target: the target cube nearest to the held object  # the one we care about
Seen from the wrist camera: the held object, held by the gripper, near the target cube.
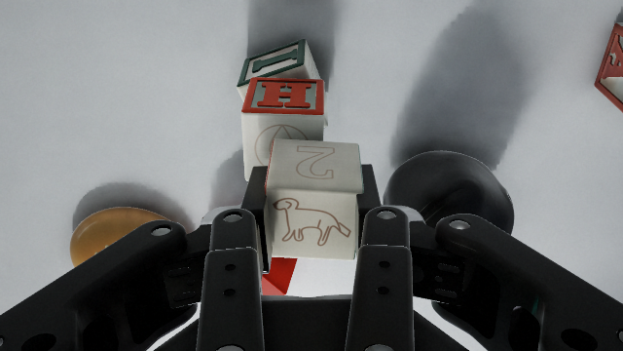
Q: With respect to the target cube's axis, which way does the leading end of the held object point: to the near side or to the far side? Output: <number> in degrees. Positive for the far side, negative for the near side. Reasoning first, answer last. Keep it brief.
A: If it were straight, the held object would be seen about 34° from end-on
It's seen about 33° from end-on
Its back end leans 34 - 33 = 1° to the near side, so its leading end points to the far side
Final answer: 1

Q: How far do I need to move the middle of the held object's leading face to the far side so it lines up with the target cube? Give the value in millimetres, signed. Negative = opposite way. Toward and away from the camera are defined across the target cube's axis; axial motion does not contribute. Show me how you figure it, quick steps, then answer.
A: Leading end at [313, 174], target cube at [282, 150]
Gap along the axis ≈ 3.8 mm
Pushed straight on, it lands at [313, 168]
Its miss has a component of 16.4 px to the far side
Scale that way ≈ 2.26 px/mm
Offset = 16.4 / 2.26 = 7.3 mm
Final answer: -7.3

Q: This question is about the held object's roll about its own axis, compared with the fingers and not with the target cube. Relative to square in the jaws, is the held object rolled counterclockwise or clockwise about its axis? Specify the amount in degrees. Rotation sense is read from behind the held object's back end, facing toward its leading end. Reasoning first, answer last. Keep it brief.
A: Across its leading end, its midline runs from [272, 172] to [355, 176]
Square in the fingers, that would run from [272, 175] to [355, 173]
So it's rolled about 5° clockwise
Final answer: 5° clockwise
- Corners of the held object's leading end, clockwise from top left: [272, 137], [359, 141], [351, 208], [271, 204]
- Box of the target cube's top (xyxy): [240, 111, 324, 185]
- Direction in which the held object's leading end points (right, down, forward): [0.02, -0.54, 0.84]
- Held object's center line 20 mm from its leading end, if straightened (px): [313, 207]
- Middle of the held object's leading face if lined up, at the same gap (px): [282, 155]
